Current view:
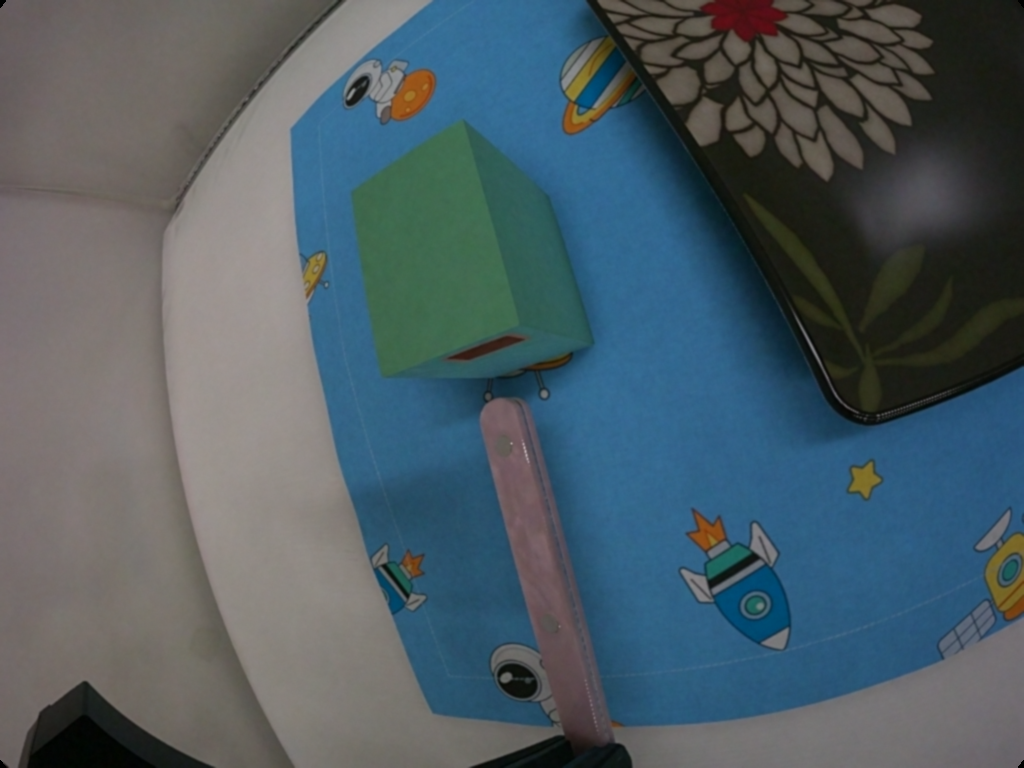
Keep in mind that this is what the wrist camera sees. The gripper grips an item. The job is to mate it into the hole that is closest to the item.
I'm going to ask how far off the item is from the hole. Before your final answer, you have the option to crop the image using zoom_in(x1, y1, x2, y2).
zoom_in(330, 290, 590, 550)
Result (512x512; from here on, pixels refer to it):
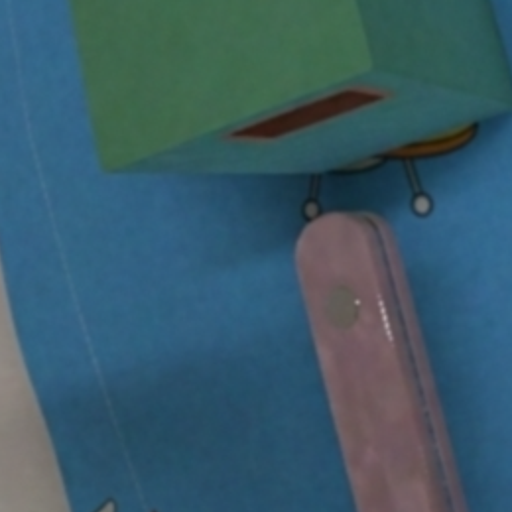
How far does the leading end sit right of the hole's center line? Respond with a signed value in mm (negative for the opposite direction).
0
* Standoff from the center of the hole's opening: 12 mm
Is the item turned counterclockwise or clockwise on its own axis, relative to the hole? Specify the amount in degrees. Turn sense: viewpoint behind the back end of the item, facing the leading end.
13° counterclockwise
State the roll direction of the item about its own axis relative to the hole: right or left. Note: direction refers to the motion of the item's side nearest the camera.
Left
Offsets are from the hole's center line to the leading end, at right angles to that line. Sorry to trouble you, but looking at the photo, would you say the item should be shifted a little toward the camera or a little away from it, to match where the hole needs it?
toward
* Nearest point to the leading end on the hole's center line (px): (331, 212)
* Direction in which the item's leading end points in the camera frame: [-0.25, -0.94, 0.23]
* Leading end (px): (335, 215)
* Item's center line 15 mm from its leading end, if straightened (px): (364, 328)
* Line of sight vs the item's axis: 78°
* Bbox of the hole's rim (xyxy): [226, 89, 387, 138]
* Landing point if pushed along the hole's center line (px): (312, 123)
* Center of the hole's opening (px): (307, 115)
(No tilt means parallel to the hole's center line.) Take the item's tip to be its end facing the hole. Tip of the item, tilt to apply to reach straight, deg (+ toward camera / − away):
7°
